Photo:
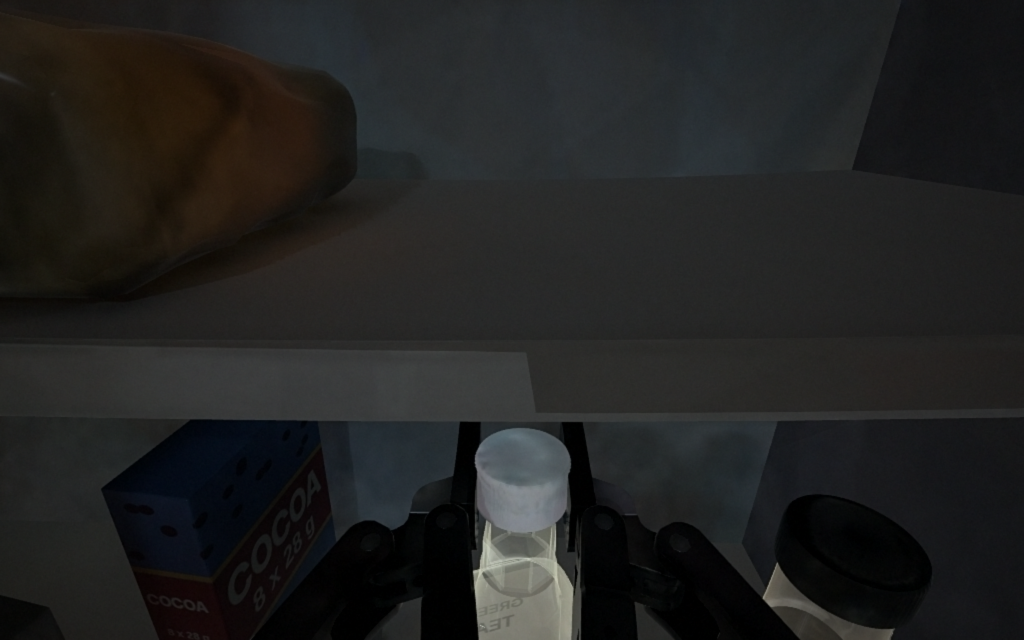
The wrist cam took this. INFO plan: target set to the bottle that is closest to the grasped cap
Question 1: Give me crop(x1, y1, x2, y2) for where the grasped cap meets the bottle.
crop(410, 390, 600, 580)
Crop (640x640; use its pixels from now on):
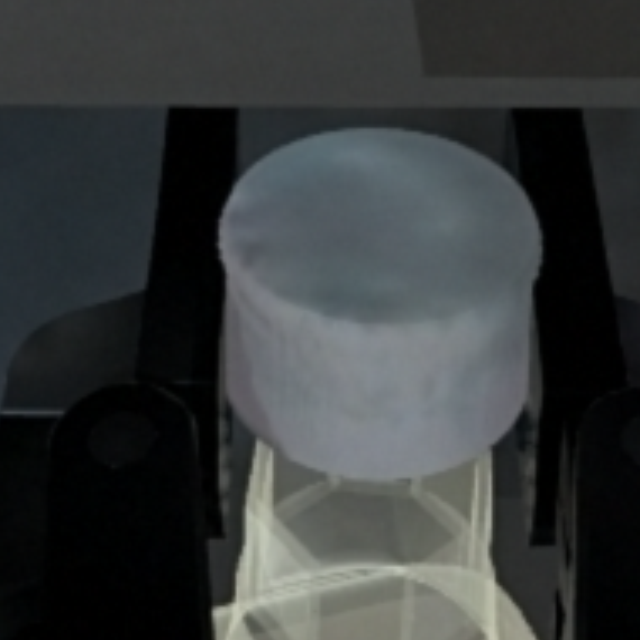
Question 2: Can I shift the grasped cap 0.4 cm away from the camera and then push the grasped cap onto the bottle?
No. That move goes the wrong way. Shift the grasped cap 0.4 cm towards the camera. Then guide it straight on.
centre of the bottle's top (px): (371, 476)
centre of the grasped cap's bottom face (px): (374, 359)
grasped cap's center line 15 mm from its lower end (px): (379, 232)
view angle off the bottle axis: 44 degrees
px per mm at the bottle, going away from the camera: 8.1
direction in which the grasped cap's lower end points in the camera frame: [-0.02, 0.93, 0.36]
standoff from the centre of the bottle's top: 1.1 cm
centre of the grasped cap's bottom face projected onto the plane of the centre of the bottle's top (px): (370, 442)
